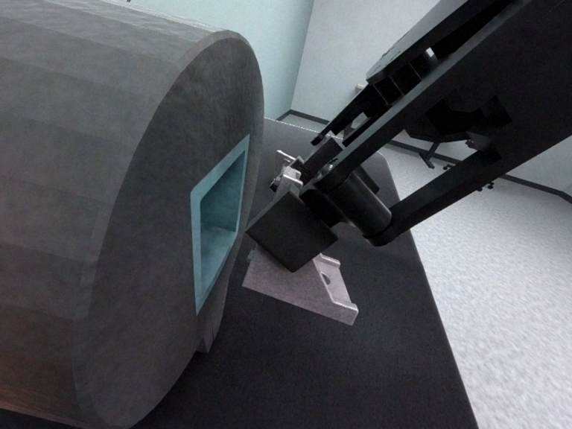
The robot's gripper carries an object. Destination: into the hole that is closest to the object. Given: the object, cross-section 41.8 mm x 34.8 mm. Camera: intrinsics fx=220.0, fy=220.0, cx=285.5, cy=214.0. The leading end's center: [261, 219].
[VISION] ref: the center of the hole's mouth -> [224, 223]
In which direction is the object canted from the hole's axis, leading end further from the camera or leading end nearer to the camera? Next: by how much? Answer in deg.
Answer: 2.7 deg nearer

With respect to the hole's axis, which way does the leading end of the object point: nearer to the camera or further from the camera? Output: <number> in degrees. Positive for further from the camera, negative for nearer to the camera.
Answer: -2.7

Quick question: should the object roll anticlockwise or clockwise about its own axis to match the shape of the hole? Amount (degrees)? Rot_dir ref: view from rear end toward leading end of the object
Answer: 19.9 deg anticlockwise

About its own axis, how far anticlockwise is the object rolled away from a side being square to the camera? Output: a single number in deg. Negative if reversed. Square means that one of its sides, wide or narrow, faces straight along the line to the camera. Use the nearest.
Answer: +19.3

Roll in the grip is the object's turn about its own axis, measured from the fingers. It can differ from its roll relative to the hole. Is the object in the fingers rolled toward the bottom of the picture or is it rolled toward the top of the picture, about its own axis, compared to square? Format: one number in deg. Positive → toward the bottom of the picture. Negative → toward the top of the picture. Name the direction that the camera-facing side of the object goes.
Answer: -8.6

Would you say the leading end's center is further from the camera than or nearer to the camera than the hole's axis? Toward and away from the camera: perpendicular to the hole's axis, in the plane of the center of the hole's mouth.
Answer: Further

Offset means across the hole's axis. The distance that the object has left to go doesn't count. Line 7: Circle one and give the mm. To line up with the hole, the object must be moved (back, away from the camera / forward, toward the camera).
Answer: Forward, toward the camera, 6 mm
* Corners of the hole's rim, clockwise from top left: [245, 148], [235, 235], [201, 302], [199, 200]
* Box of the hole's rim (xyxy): [199, 148, 245, 302]
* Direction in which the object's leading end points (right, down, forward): [-0.94, -0.35, -0.05]
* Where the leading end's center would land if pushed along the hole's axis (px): [231, 211]
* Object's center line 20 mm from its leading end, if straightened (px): [312, 233]
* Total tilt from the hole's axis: 5.8 deg
